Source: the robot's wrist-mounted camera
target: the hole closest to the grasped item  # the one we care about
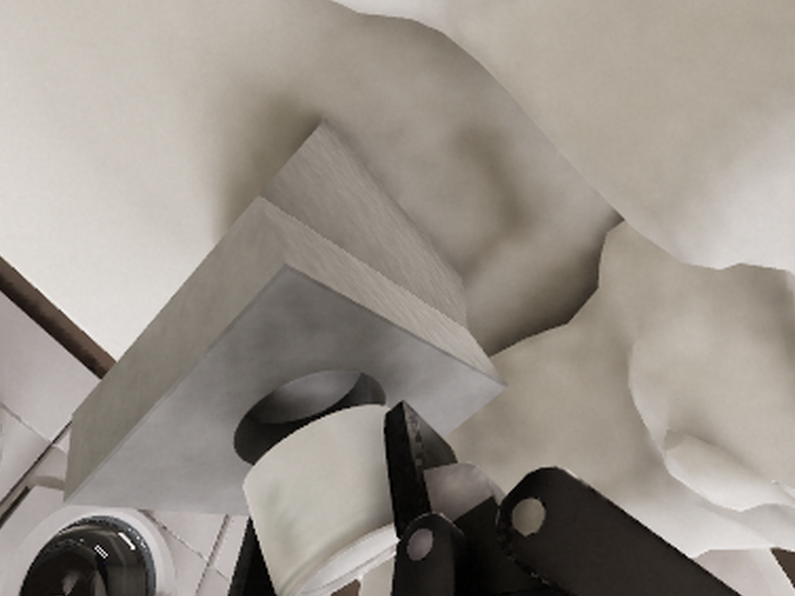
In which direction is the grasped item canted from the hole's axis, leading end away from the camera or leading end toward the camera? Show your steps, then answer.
Leading end at (325, 451)
20 mm back along its center line: (356, 526)
If it were straight, that would be at (349, 525)
The difference has a component of 4.2 px away from the camera
At about 1.52 px/mm, that's 4.2 / 1.52 = 2.8 mm
Its back end leans asin(2.8 / 20) = 8° that way, so its leading end points toward the camera
Final answer: toward
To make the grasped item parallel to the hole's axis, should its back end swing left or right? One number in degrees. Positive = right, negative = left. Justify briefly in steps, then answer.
Leading end at (325, 451)
20 mm back along its center line: (356, 526)
If it were straight, that would be at (349, 525)
The difference has a component of 6.5 px right
At about 4.22 px/mm, that's 6.5 / 4.22 = 1.5 mm
Its back end leans asin(1.5 / 20) = 4° that way, so its leading end points left
Final answer: -4
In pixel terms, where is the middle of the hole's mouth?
(314, 423)
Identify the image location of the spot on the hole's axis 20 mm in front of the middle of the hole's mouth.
(336, 488)
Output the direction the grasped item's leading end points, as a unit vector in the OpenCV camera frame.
[-0.42, -0.69, 0.59]
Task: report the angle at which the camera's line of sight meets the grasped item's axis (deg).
71
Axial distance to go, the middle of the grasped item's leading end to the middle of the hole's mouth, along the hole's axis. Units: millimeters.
10.3 mm
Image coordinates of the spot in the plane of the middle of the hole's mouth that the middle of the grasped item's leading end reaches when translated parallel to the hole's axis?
(314, 419)
